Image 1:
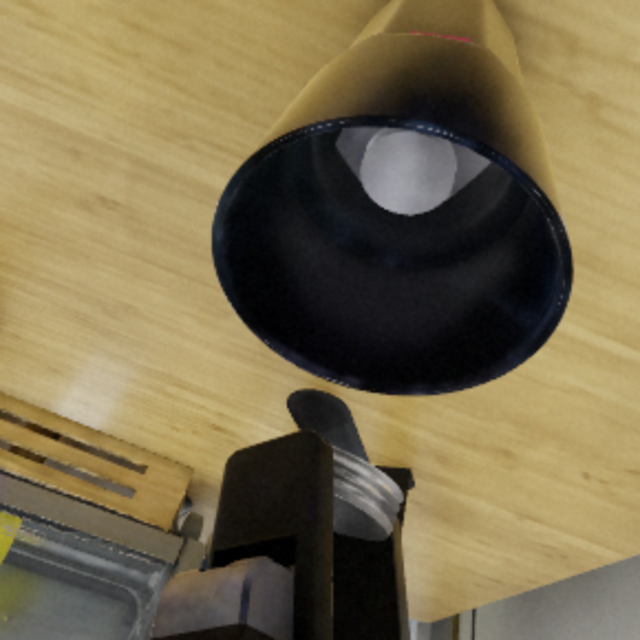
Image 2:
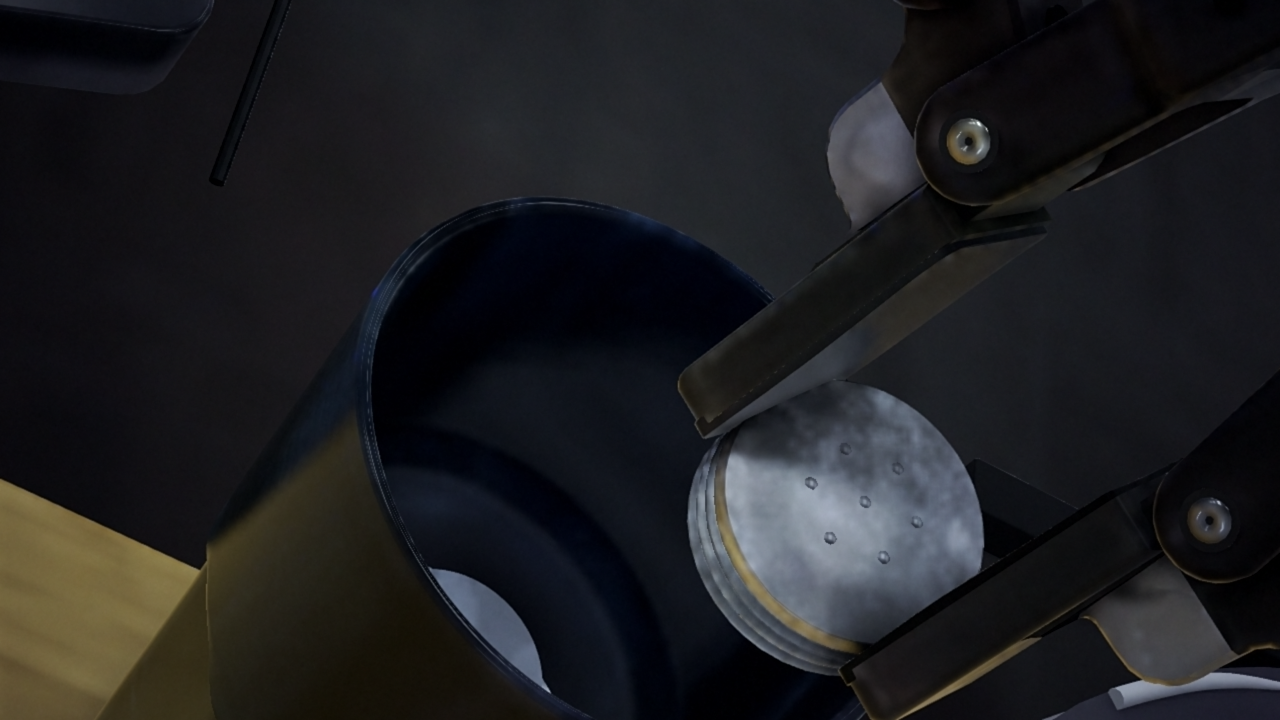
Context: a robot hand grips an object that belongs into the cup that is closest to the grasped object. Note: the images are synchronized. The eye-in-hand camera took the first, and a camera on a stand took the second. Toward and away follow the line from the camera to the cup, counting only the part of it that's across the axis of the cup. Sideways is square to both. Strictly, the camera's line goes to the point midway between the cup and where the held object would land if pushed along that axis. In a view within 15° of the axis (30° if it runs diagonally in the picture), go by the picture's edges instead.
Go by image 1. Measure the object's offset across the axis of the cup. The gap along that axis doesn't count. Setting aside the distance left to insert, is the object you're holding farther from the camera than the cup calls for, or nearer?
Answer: Farther
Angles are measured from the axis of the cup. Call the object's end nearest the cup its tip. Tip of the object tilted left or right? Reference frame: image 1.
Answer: Right
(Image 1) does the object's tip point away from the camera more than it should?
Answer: no
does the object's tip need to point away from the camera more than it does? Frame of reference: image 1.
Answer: yes
